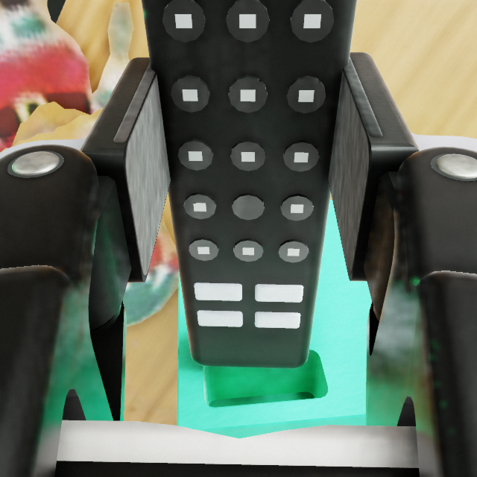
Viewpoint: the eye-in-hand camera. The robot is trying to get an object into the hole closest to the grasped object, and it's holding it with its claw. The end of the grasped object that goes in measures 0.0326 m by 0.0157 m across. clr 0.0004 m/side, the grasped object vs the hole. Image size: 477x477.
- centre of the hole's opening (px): (264, 377)
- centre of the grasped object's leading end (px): (249, 348)
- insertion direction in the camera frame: [0.03, 0.79, 0.61]
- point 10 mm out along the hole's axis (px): (264, 353)
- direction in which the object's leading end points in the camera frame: [0.02, 0.73, 0.69]
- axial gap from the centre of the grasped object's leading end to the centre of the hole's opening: 1.2 mm
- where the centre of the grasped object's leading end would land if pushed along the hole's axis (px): (249, 351)
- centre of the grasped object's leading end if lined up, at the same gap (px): (264, 374)
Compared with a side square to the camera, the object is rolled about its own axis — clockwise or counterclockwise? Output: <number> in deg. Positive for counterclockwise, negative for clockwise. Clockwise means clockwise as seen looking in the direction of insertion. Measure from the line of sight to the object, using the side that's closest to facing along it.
-2
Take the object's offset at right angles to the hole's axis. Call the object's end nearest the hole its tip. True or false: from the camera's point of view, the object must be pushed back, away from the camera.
False
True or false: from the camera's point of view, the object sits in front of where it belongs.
False
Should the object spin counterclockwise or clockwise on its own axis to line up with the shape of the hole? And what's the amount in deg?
counterclockwise, 7°
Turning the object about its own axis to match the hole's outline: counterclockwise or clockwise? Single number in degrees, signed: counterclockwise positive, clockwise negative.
7
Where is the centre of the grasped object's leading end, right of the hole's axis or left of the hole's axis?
left
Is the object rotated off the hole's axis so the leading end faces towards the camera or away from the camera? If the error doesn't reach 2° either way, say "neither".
away
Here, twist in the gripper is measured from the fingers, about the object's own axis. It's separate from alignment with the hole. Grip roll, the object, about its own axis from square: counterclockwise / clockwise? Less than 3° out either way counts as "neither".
neither
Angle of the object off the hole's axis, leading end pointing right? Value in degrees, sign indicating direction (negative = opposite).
-1
